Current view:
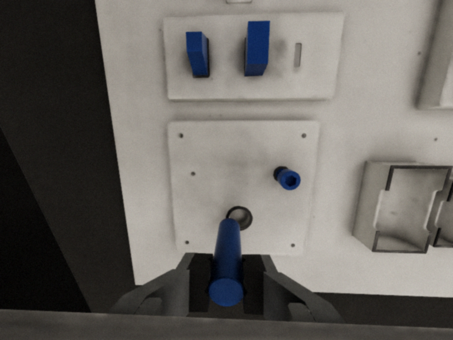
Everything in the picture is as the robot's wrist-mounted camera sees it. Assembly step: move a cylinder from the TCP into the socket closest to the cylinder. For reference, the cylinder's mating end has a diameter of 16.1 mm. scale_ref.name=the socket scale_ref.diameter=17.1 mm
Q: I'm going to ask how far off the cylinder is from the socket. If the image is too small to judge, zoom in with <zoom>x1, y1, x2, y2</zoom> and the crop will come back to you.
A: <zoom>180, 200, 310, 330</zoom>
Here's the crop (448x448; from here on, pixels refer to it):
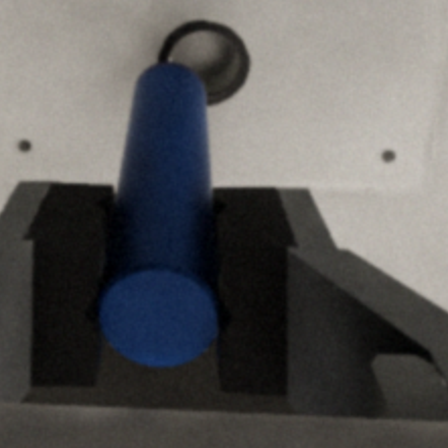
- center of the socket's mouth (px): (204, 64)
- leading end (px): (169, 93)
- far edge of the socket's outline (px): (204, 96)
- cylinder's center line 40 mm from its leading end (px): (161, 248)
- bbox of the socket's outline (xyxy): [168, 31, 239, 96]
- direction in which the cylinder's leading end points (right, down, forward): [0.05, -0.19, 0.98]
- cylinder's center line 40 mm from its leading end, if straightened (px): (163, 250)
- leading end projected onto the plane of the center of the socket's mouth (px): (170, 70)

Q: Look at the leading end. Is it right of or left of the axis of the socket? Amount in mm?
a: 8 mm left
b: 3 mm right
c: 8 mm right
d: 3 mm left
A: a

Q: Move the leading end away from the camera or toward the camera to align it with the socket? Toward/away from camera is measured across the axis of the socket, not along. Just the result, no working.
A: toward

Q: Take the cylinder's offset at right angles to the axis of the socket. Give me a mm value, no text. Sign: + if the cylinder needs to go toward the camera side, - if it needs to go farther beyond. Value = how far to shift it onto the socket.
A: 2
